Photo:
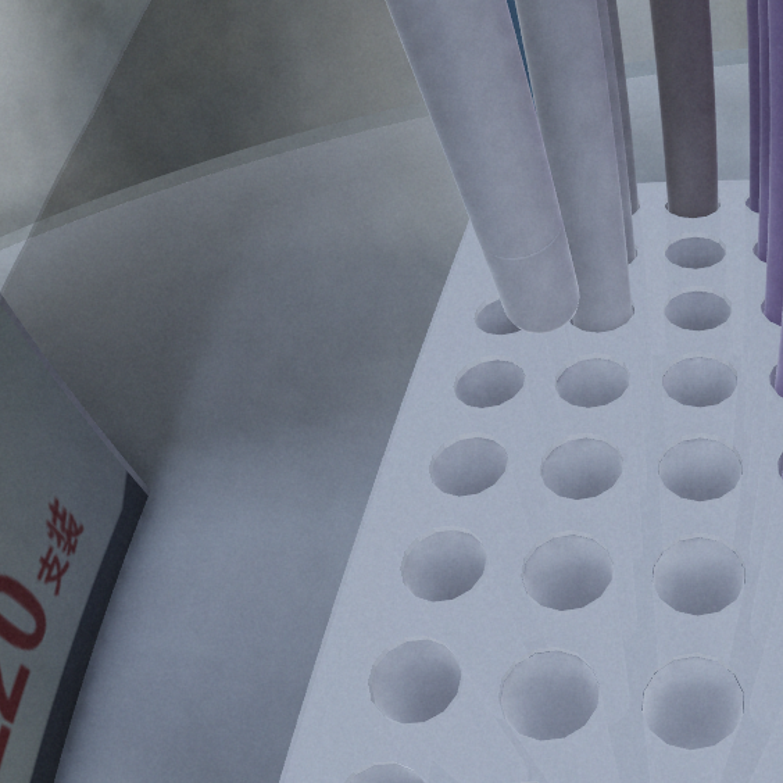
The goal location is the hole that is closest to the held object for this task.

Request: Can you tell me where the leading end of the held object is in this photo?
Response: (543, 307)
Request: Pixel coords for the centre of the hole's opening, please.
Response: (592, 379)
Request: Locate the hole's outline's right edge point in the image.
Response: (629, 372)
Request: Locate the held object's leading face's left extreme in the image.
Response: (506, 315)
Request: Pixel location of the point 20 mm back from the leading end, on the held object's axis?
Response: (503, 176)
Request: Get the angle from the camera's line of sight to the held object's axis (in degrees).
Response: 39
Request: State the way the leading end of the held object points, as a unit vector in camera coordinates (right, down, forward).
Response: [0.22, 0.51, 0.83]
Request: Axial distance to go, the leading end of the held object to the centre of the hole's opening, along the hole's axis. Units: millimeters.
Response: 14 mm
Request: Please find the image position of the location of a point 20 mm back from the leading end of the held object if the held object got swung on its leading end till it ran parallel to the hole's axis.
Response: (510, 149)
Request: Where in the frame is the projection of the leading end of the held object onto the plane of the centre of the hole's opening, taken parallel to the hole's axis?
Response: (561, 395)
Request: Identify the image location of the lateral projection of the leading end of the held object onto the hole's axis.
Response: (578, 291)
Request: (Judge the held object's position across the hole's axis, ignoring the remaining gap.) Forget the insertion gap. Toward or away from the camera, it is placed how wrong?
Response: Too much toward the camera
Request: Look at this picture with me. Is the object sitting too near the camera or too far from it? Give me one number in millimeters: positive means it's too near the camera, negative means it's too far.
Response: +2 mm
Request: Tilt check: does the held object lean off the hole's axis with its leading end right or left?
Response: Right
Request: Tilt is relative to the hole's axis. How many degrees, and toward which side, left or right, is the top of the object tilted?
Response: 3 degrees, left
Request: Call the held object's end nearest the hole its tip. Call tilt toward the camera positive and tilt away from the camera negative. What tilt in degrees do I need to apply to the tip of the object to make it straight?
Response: +12°
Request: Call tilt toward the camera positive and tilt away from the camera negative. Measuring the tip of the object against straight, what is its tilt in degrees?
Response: -12°
